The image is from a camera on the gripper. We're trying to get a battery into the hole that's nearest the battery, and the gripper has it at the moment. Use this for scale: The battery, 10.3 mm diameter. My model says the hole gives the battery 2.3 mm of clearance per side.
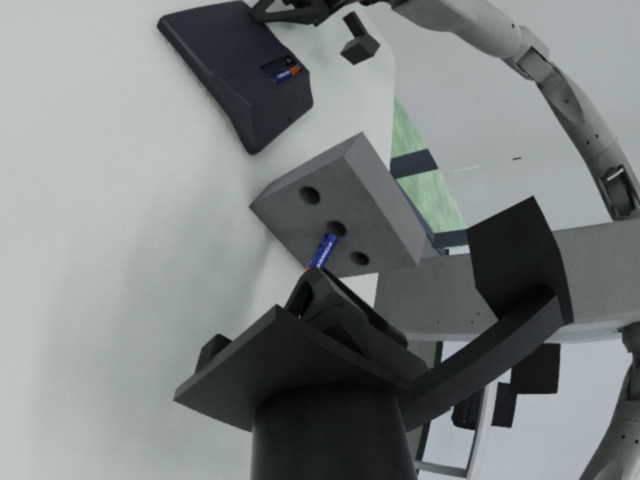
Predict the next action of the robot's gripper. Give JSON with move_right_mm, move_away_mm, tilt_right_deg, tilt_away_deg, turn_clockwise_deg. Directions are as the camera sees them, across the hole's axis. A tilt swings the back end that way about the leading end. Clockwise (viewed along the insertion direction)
{"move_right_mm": 0.0, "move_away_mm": -5.5, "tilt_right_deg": 0, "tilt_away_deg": -19, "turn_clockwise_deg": 0}

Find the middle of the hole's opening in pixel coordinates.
(336, 229)

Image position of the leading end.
(332, 236)

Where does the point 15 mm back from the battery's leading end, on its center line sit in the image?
(322, 253)

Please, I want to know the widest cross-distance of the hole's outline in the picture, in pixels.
21

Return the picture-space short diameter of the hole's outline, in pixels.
14

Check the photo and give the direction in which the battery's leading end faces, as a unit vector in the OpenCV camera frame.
[0.47, -0.83, 0.31]

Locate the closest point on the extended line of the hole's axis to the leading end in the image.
(334, 231)
